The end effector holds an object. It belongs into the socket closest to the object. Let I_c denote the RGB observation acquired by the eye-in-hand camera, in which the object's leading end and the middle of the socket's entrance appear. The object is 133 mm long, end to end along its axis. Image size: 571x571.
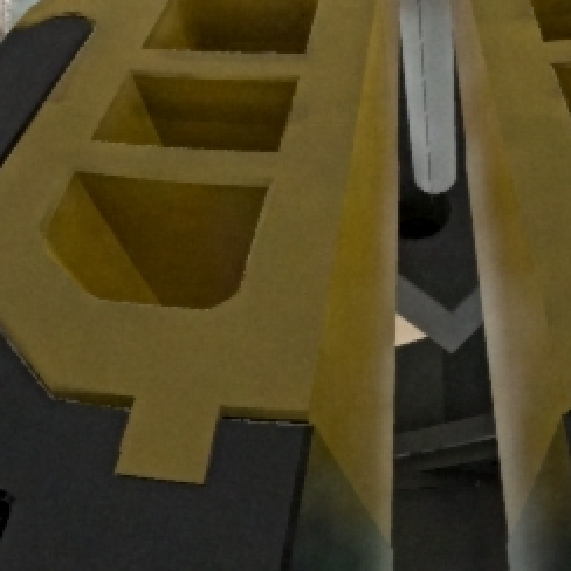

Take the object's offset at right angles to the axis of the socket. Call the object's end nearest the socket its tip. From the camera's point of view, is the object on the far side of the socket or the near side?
The near side
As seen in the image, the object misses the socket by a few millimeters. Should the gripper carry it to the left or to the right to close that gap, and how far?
To the left, 3 mm
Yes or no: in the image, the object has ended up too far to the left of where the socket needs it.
No
